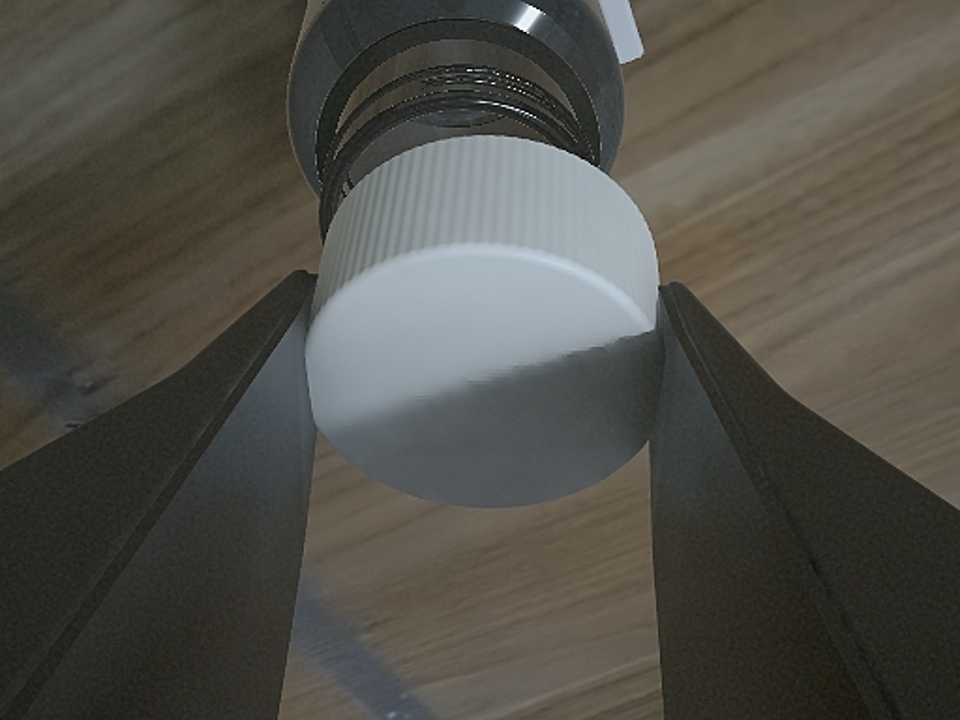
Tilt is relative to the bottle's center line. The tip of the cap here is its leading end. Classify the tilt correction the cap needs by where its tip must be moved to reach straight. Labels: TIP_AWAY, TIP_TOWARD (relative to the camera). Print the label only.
TIP_AWAY
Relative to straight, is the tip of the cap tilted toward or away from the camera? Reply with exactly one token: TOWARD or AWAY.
TOWARD
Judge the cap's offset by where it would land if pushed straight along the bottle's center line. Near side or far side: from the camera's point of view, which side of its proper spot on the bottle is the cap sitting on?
Far side
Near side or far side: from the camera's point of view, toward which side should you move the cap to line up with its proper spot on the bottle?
Near side
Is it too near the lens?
No
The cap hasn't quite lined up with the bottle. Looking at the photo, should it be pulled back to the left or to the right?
It should be pulled back to the left.
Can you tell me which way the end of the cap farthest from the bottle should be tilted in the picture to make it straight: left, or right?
Right
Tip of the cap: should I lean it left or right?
Left.
